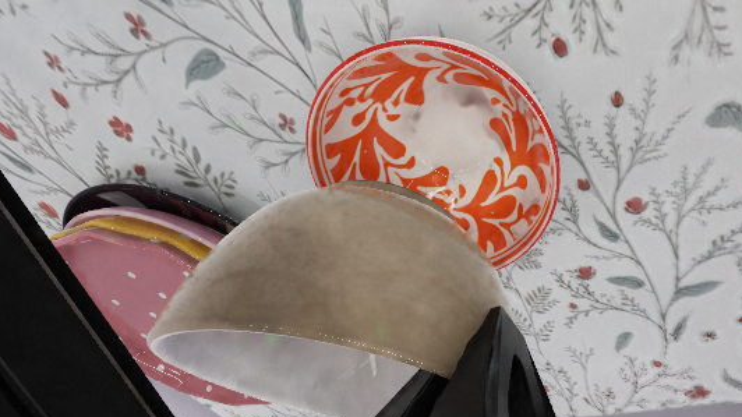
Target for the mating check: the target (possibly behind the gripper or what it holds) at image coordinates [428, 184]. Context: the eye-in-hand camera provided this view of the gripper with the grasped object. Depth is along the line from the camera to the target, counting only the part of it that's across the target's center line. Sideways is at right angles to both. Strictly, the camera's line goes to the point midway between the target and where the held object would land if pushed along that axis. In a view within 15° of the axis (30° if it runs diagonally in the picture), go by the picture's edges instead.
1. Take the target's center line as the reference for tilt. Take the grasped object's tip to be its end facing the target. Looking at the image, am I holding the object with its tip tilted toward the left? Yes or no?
Yes
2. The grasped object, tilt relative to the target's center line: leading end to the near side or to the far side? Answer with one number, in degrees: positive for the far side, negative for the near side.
-15
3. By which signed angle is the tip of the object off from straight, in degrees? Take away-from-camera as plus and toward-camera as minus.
-15°
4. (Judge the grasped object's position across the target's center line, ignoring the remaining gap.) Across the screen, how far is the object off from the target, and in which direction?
6.4 mm to the left
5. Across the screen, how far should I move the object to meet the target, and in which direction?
6.4 mm to the right
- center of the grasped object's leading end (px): [387, 231]
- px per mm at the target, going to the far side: 1.9
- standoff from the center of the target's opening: 36.2 mm
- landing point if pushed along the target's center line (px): [413, 181]
